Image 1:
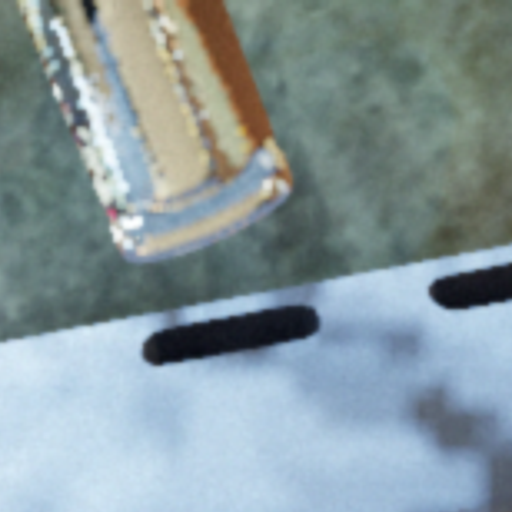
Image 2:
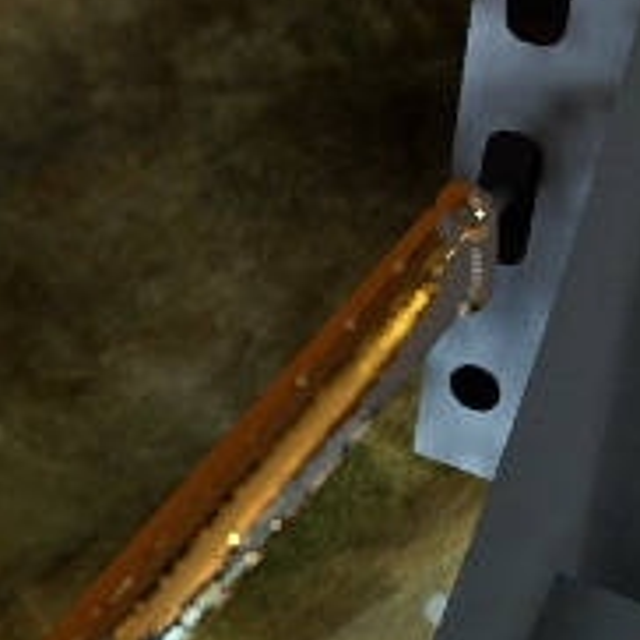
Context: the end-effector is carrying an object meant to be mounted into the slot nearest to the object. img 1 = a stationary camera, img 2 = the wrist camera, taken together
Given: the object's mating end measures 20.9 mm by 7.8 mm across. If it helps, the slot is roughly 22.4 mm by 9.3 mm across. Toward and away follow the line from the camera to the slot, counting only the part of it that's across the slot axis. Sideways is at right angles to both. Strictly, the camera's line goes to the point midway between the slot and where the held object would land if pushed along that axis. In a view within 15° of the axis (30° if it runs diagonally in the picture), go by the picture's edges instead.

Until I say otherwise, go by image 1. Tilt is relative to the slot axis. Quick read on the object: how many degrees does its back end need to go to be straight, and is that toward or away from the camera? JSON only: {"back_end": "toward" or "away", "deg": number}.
{"back_end": "toward", "deg": 6}
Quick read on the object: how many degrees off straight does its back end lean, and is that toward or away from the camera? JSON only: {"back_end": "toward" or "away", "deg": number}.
{"back_end": "away", "deg": 6}
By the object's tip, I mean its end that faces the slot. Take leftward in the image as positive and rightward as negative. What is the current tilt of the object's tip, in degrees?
-12°
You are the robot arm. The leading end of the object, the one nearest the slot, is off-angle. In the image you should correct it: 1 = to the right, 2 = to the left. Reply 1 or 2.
2
